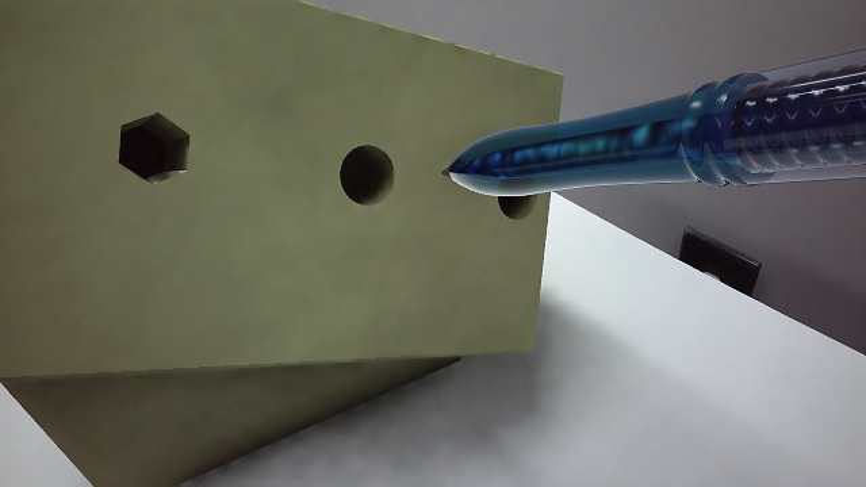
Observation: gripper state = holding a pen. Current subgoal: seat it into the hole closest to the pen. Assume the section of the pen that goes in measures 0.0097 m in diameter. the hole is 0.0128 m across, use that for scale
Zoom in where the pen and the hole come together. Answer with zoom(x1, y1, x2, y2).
zoom(250, 50, 560, 360)
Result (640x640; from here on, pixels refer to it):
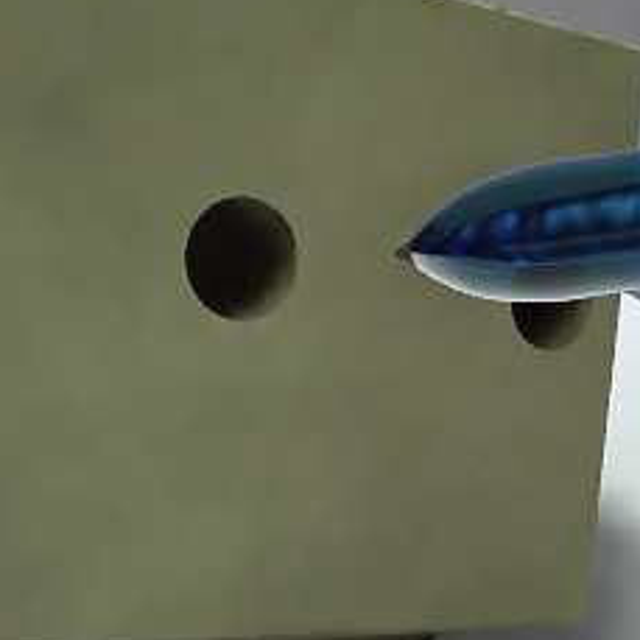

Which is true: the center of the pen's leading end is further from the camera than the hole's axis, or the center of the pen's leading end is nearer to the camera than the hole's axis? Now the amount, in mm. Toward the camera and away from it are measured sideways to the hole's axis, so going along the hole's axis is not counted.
Further, 2 mm

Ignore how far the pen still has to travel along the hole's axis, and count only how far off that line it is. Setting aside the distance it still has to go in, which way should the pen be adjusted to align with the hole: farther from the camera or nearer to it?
Nearer

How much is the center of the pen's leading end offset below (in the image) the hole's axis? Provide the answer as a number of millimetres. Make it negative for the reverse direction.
0

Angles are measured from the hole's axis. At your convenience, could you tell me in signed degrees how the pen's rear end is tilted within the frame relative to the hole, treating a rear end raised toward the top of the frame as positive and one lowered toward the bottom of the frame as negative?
+4°
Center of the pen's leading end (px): (396, 253)
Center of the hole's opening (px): (243, 259)
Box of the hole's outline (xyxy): [185, 196, 298, 320]
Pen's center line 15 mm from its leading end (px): (501, 239)
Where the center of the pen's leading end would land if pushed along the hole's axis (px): (256, 254)
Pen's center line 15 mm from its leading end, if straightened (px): (504, 253)
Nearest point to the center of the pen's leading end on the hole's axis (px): (381, 259)
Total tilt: 4°
